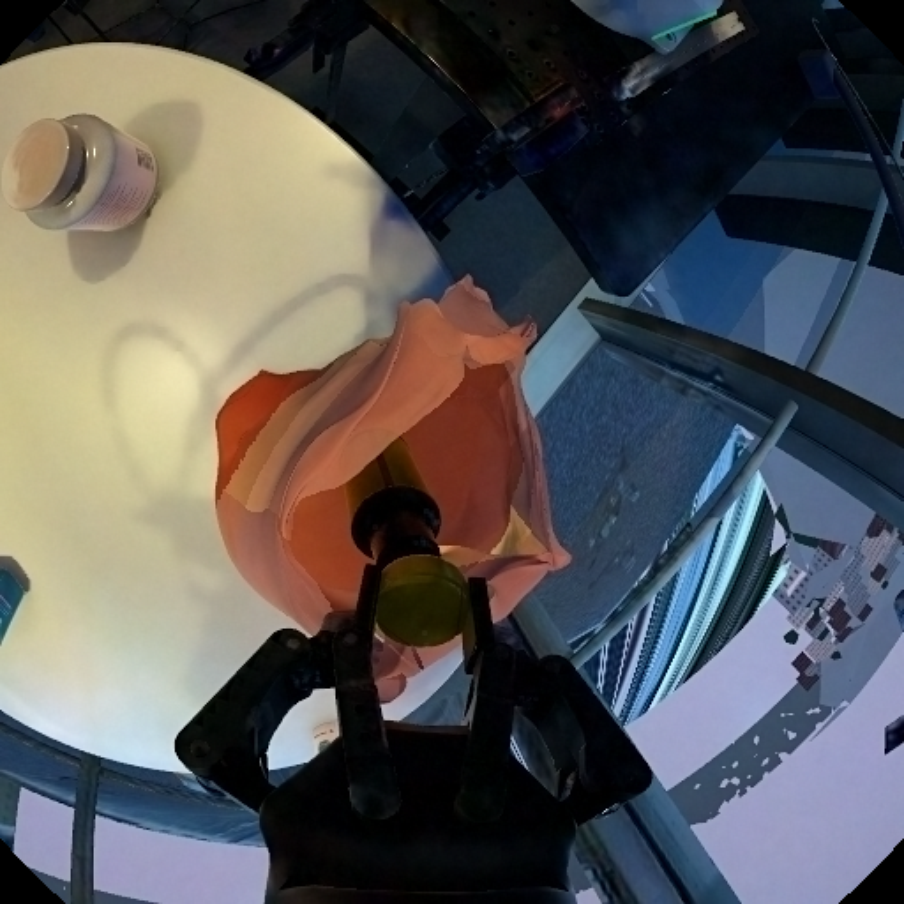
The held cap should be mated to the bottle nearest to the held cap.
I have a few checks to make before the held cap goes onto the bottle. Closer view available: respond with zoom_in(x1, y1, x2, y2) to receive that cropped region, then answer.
zoom_in(320, 460, 500, 640)
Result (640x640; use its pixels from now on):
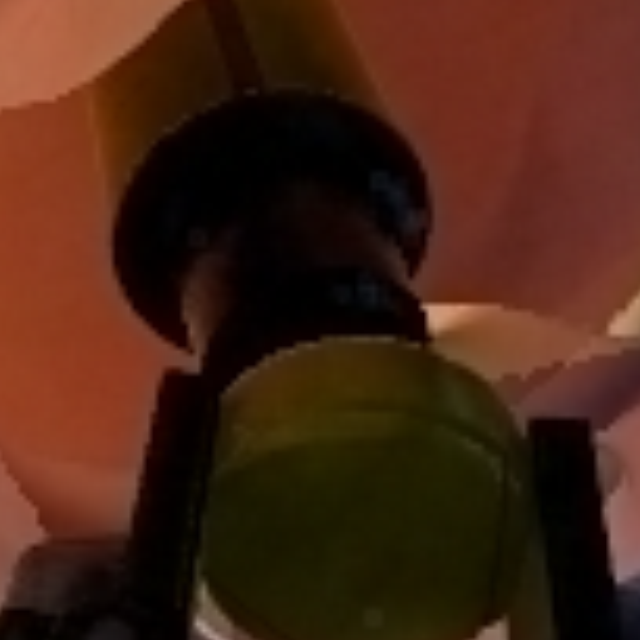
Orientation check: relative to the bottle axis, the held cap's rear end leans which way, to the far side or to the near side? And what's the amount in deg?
10° to the near side
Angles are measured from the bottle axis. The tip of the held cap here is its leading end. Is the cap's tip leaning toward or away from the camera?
It's leaning away from the camera.
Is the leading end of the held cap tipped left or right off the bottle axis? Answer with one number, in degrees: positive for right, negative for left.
+13
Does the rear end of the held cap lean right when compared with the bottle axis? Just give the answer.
No
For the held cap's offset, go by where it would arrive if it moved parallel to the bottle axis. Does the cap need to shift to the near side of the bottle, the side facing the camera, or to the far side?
far
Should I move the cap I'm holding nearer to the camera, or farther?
I should move it farther.
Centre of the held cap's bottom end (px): (363, 467)
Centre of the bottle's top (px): (317, 360)
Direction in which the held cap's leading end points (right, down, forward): [-0.06, -0.36, 0.93]
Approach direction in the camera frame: [-0.31, -0.46, 0.83]
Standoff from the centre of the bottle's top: 24.8 mm
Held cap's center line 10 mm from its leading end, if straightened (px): (385, 526)
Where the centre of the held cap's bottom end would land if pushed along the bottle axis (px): (316, 336)
